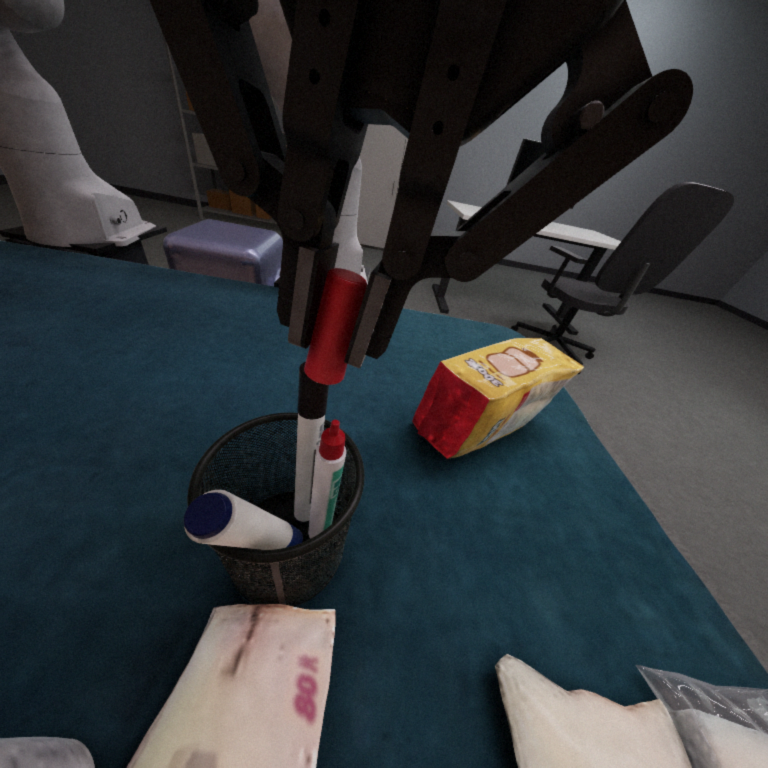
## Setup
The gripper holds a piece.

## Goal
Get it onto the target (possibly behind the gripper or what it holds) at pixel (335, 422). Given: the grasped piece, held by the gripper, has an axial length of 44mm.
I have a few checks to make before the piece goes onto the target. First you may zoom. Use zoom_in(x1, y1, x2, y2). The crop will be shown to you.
zoom_in(240, 300, 420, 480)
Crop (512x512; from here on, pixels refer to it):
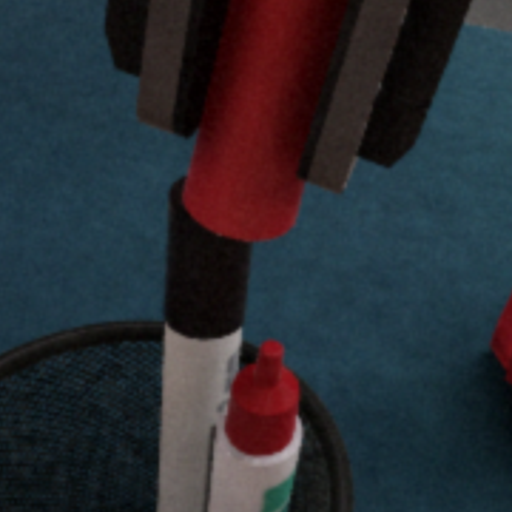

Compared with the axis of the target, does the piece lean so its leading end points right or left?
left

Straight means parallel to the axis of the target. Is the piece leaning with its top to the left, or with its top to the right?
Top to the right

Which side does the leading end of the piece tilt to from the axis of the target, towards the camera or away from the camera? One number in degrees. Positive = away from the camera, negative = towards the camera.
-3

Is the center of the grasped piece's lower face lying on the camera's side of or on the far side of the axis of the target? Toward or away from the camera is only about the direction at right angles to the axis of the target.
far side

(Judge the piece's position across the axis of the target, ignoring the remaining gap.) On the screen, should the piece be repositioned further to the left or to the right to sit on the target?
It should be repositioned further to the right.

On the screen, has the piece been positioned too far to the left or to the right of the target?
It has been positioned too far to the left.

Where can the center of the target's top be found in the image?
(271, 347)

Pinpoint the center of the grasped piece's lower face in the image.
(240, 205)

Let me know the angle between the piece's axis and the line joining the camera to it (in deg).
55

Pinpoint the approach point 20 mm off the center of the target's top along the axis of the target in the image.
(279, 261)

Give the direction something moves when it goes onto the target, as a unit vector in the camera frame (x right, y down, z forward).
[-0.17, 0.76, 0.63]

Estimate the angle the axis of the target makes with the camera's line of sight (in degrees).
42

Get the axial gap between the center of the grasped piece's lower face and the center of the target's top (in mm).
28

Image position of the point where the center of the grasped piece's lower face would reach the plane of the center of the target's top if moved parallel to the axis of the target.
(234, 329)
